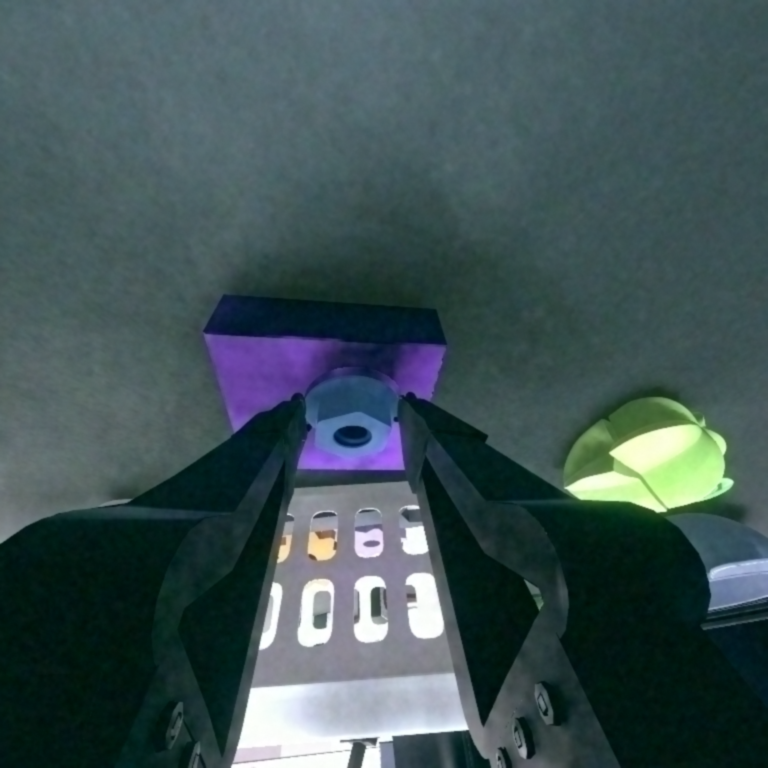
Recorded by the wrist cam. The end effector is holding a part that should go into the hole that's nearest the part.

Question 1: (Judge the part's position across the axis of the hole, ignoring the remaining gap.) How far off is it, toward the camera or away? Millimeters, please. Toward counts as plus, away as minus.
+8.9 mm

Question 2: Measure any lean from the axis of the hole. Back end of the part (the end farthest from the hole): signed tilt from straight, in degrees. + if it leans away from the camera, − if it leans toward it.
2°
